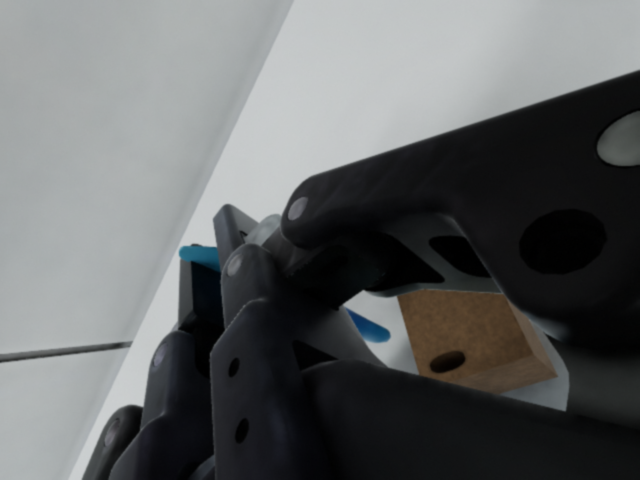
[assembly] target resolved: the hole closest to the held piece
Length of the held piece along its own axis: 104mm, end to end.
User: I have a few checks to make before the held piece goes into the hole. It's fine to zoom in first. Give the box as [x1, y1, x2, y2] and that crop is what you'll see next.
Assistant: [310, 260, 500, 450]
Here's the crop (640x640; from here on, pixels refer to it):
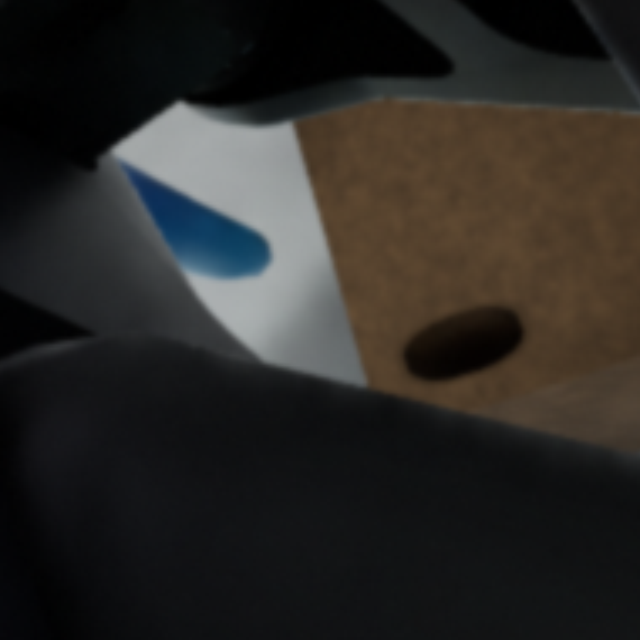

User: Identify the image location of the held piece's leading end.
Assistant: (256, 268)

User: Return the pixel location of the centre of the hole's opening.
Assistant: (462, 343)

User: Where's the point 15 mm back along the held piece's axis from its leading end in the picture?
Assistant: (195, 238)

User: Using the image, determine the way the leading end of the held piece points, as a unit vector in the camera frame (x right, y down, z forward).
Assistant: [0.64, 0.43, 0.64]

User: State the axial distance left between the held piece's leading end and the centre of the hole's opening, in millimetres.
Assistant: 11.1

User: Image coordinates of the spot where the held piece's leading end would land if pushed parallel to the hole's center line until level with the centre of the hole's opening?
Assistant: (296, 288)

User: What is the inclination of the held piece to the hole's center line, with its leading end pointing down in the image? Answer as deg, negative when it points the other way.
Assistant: 0

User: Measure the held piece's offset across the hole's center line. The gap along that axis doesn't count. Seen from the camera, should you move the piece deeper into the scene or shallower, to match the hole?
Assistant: Shallower

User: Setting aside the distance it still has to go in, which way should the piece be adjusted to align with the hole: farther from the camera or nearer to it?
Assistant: Nearer
